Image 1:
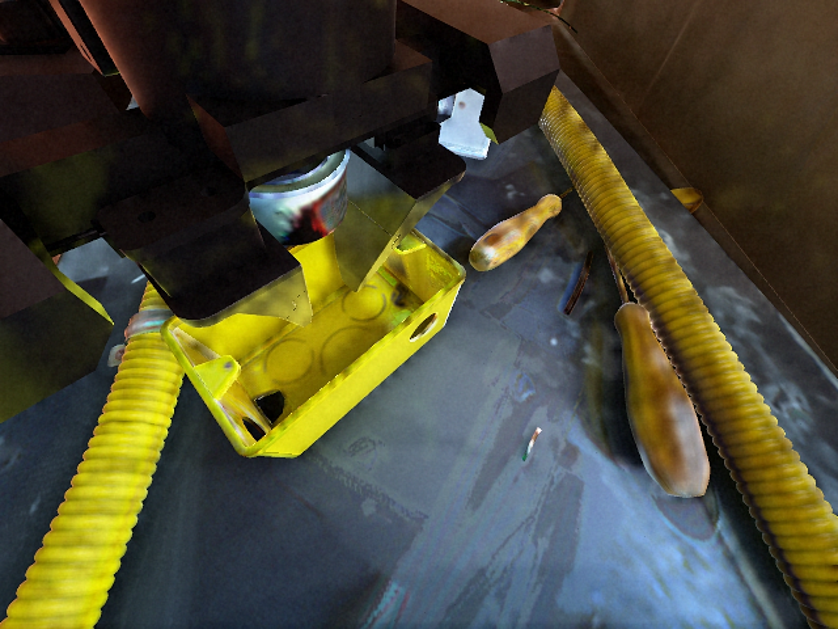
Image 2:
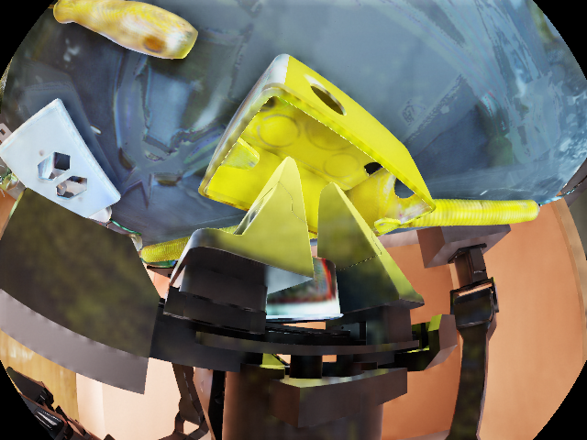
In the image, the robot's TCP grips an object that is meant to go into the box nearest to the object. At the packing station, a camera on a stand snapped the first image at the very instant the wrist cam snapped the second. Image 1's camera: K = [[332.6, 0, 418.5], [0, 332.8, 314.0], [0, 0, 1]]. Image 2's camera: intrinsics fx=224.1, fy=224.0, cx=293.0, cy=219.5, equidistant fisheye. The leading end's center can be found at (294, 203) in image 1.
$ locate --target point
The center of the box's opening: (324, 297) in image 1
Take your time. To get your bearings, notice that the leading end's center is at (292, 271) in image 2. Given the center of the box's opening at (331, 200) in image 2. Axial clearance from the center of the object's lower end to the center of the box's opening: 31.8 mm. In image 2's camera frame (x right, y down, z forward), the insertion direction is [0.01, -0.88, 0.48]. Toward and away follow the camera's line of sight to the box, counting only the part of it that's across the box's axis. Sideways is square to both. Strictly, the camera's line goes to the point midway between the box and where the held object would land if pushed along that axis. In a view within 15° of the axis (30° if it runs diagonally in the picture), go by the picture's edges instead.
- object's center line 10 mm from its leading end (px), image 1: (285, 181)
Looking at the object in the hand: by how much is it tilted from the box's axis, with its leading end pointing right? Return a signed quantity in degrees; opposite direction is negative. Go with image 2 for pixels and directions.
-3
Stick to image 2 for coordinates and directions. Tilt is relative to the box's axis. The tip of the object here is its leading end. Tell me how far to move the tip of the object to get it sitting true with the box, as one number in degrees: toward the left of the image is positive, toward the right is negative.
-3°
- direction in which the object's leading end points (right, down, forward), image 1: [-0.04, 0.46, 0.89]
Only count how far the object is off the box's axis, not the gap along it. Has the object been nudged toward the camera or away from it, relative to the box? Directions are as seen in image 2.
Away from it
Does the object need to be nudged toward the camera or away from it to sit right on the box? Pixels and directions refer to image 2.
Toward it
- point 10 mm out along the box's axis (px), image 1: (318, 282)
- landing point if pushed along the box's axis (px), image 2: (293, 210)
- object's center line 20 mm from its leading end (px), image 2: (294, 315)
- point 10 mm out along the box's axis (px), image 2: (332, 218)
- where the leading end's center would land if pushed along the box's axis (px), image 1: (315, 260)
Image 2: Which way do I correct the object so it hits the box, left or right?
right
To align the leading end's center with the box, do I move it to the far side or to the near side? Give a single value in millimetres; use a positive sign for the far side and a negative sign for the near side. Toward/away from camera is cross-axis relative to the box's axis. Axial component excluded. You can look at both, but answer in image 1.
-20.2
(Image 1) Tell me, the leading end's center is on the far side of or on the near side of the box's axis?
far side
